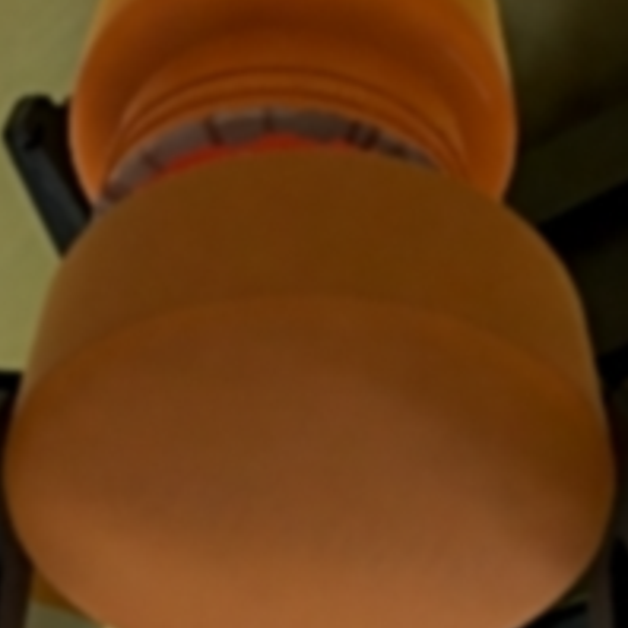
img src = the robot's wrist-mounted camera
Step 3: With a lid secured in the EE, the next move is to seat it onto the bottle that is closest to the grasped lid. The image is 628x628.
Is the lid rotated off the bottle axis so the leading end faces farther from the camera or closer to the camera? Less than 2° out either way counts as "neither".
Farther
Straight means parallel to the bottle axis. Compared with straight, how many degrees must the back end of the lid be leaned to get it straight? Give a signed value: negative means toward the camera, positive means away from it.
+5°
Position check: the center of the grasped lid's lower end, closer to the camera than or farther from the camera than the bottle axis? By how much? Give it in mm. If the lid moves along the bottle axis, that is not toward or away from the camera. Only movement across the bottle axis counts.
2 mm closer
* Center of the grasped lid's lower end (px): (311, 373)
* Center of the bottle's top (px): (285, 268)
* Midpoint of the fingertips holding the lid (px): (310, 440)
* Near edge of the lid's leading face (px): (325, 145)
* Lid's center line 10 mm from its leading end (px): (309, 455)
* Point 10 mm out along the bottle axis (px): (280, 342)
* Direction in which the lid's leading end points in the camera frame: [0.02, -0.49, 0.87]
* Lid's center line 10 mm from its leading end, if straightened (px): (308, 461)
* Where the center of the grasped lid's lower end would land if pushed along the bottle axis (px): (315, 257)
